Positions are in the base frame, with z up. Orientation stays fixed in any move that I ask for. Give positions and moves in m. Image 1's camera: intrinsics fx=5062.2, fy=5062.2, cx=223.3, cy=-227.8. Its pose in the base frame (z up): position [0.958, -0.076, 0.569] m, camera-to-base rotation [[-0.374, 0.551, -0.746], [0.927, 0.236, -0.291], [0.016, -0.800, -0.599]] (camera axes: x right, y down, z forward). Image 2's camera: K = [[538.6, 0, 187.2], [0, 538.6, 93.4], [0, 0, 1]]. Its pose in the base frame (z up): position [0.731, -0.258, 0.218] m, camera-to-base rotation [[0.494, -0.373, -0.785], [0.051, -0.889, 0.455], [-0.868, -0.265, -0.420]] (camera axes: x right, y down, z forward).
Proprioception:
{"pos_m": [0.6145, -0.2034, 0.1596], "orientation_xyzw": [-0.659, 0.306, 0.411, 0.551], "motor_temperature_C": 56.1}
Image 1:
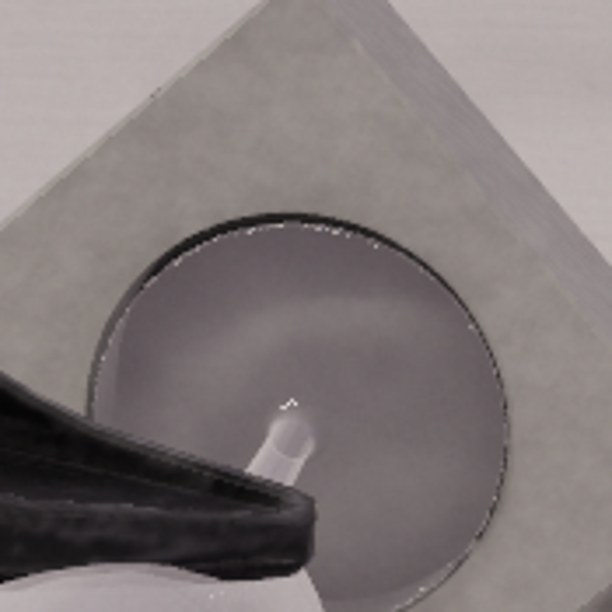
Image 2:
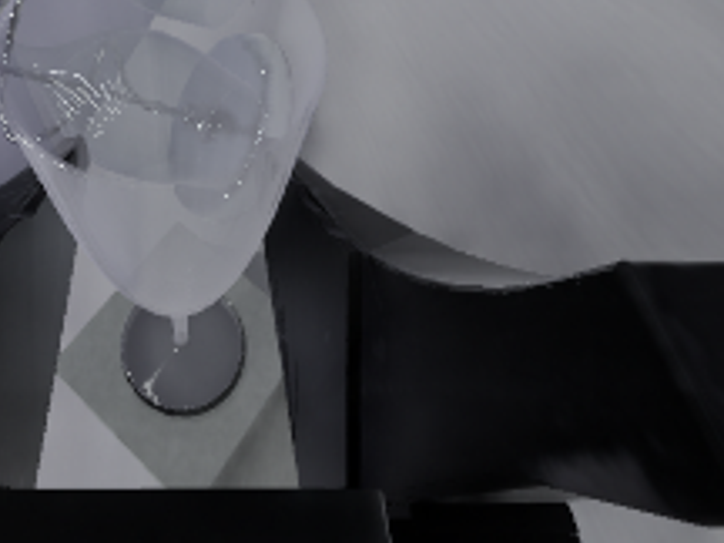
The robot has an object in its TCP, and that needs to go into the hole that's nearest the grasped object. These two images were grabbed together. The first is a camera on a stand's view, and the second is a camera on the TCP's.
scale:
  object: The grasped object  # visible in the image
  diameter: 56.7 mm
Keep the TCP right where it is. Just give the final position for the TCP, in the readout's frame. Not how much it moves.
[0.6145, -0.2034, 0.1596]
